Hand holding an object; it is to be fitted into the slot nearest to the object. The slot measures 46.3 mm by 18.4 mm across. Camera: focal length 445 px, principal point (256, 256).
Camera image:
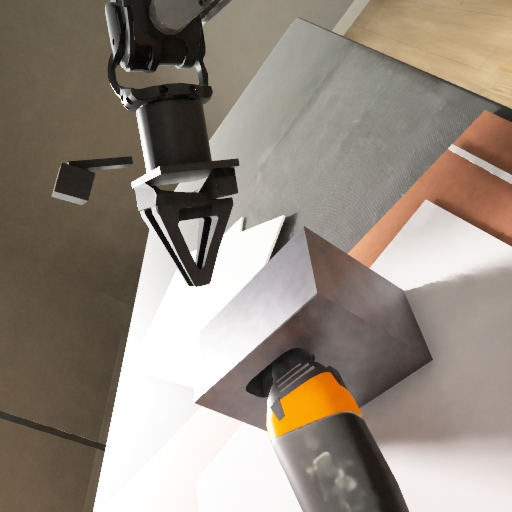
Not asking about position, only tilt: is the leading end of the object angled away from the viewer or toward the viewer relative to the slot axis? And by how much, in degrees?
away, 2°
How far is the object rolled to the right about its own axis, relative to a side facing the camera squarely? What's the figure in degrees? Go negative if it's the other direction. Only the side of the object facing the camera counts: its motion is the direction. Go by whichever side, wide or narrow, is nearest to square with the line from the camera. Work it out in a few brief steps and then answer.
Across its leading end, its midline runs from (276, 387) to (309, 360)
Square to the camera, that would run from (271, 382) to (314, 365)
So it's rolled about 27° to the left
Answer: -27
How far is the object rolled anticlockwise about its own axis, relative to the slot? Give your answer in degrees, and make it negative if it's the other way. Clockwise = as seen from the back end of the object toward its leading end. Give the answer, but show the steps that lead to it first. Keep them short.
Across its leading end, its midline runs from (276, 387) to (309, 360)
Matched to the slot, that would run from (279, 388) to (307, 359)
So it's rolled about 9° clockwise
Answer: -9
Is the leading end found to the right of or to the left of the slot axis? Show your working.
Leading end at (293, 374), slot at (278, 373)
Gap along the axis ≈ 6.0 mm
Pushed straight in, it lands at (292, 364)
Its miss has a component of 14.0 px to the right
Scale that way ≈ 1.87 px/mm
Offset = 14.0 / 1.87 = 7.5 mm
Answer: right
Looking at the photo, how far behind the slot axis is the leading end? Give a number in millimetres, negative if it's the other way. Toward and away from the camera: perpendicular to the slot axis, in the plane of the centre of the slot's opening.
-6.7
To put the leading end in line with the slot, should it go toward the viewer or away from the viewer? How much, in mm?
away, 6.7 mm
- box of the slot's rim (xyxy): [245, 347, 314, 397]
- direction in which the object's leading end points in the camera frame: [-0.24, -0.56, 0.79]
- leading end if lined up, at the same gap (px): (279, 383)
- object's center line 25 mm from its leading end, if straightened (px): (298, 417)
